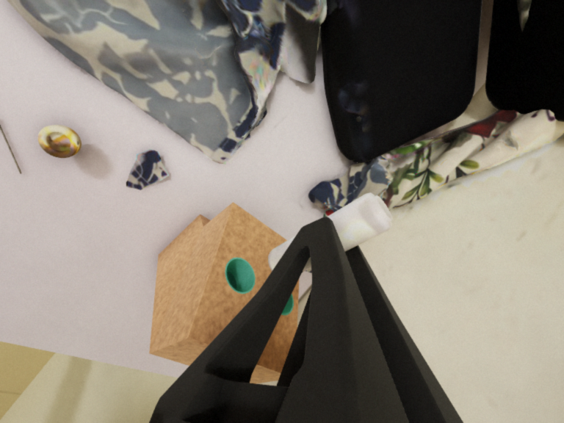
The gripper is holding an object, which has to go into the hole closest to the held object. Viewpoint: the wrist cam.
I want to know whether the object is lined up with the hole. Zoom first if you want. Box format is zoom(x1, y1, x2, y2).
zoom(200, 170, 410, 380)
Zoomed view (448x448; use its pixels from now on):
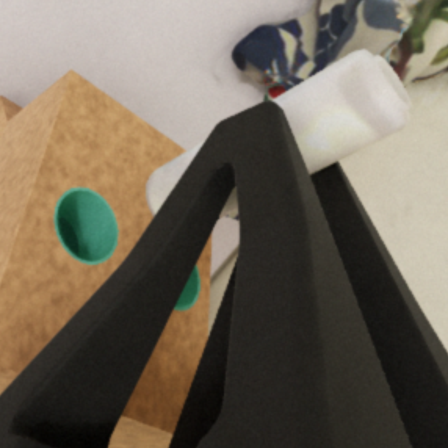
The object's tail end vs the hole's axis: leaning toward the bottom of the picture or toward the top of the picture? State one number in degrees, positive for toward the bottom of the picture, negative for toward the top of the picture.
-1
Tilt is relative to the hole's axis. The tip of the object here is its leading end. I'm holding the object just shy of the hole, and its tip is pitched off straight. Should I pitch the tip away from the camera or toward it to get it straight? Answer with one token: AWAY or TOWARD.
AWAY
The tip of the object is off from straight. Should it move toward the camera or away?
away
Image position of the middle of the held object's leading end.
[164, 205]
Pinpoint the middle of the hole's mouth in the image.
[87, 224]
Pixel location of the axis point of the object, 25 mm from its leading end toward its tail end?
[248, 159]
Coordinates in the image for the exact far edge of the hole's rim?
[111, 212]
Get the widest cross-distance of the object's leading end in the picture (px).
63 px
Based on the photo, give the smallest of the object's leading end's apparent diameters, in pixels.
39 px
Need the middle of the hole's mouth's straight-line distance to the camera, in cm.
14.4 cm
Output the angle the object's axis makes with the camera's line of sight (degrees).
52 degrees
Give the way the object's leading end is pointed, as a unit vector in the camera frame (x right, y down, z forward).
[-0.71, 0.49, 0.51]
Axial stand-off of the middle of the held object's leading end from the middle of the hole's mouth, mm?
26.8 mm
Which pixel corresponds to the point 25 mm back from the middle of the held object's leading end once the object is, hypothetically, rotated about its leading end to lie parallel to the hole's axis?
[247, 162]
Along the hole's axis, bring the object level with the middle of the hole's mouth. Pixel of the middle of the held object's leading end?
[94, 241]
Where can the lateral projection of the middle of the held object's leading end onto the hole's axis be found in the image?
[157, 187]
